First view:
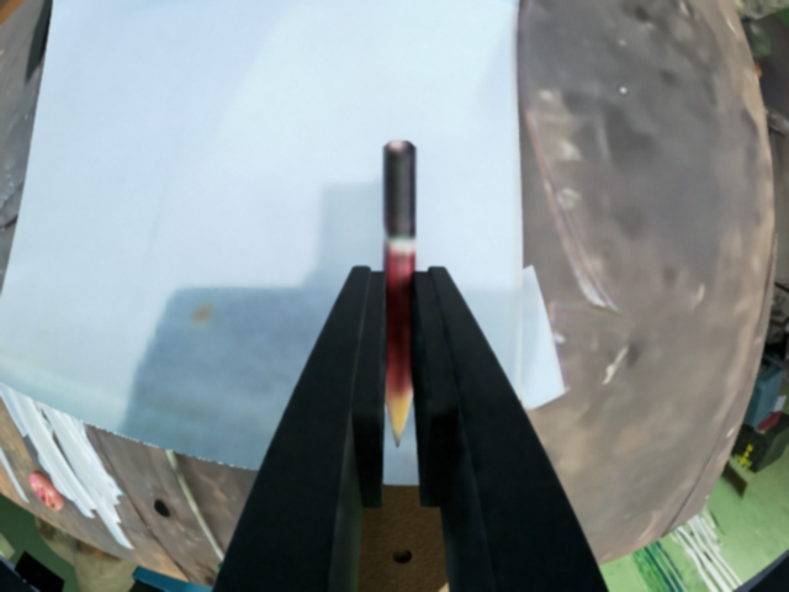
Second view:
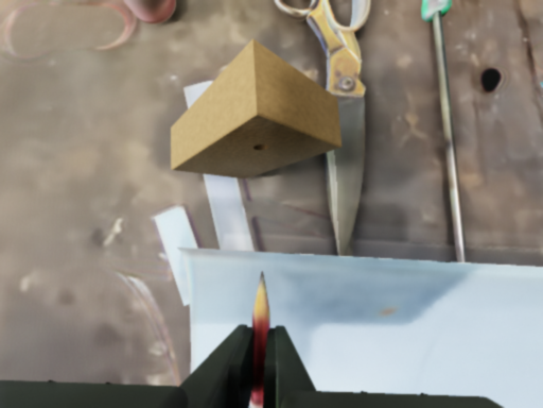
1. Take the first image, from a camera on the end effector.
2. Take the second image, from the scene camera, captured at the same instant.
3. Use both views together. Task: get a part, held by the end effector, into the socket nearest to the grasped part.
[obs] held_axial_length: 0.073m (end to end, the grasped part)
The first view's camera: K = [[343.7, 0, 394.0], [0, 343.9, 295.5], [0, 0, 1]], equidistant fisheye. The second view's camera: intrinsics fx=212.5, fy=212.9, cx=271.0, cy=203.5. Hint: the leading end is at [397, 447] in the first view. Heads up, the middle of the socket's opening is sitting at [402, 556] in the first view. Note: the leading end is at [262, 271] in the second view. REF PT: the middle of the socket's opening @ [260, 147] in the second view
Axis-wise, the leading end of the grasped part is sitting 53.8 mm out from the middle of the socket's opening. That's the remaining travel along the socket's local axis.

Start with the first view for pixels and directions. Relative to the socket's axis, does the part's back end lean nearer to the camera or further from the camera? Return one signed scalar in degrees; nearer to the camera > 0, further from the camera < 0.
0
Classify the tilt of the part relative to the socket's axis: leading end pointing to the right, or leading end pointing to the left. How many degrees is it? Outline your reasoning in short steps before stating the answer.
Leading end at [397, 447]
50 mm back along its center line: [399, 248]
If it were straight, that would be at [380, 249]
The difference has a component of 19.2 px to the right
At about 4.74 px/mm, that's 19.2 / 4.74 = 4.1 mm
Its back end leans asin(4.1 / 50) = 5° that way, so its leading end points to the left
Answer: 5 degrees left
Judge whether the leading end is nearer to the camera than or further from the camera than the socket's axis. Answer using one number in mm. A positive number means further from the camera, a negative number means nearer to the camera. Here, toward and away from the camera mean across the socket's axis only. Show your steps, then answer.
The first view: leading end at [397, 447], socket at [402, 556]
The second view: leading end at [262, 271], socket at [260, 147]
Let g be the gap along the axis, d the offset away from the first view's camera, and s the offset to the right in the first view
s ≈ 2.0 mm
In the first view it looks 28.5 mm out along the axis: 0.56 g + 0.83 d - 0.01 s = 28.5
In the second view it looks 49.8 mm out along the axis: 0.94 g + 0.34 d + 0.03 s = 49.8
Solving: g = 53.6 mm, d = -1.8 mm
Answer: -1.8
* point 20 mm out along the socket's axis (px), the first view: [398, 523]
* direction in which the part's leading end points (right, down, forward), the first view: [-0.01, 0.98, 0.21]
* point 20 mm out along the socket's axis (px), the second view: [263, 191]
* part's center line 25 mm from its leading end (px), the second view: [260, 334]
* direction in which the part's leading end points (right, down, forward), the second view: [0.02, -1.00, 0.09]
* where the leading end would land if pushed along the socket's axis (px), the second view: [255, 146]
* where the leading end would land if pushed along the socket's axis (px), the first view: [408, 560]
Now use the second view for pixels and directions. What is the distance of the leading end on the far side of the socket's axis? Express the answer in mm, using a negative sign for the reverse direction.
-1.9
